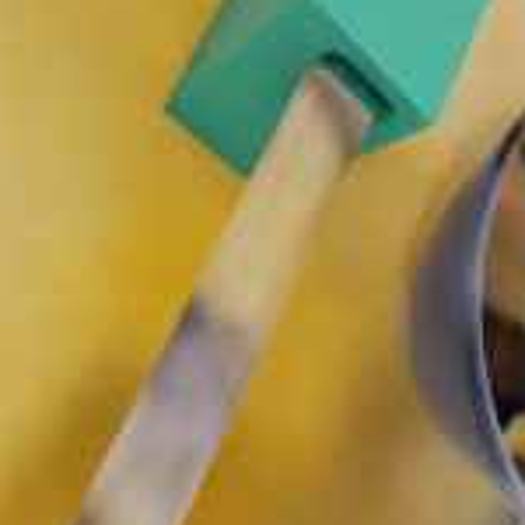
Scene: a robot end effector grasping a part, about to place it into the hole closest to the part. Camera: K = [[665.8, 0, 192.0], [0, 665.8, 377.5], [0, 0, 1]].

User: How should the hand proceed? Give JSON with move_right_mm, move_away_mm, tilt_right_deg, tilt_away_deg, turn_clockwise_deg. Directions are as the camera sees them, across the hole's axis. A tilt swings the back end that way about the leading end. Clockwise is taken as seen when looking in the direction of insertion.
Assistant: {"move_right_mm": 2.0, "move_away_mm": -1.8, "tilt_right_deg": 1, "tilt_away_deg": 0, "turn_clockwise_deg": 0}
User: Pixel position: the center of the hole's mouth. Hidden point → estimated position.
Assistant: (353, 89)
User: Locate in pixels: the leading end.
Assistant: (338, 97)
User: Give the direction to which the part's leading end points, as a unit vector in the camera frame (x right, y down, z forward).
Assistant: [0.43, -0.87, 0.24]
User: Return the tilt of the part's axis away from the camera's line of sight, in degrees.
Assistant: 50.6
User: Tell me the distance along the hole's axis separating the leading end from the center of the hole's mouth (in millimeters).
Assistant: 1.9
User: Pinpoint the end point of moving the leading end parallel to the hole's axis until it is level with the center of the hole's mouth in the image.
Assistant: (342, 90)
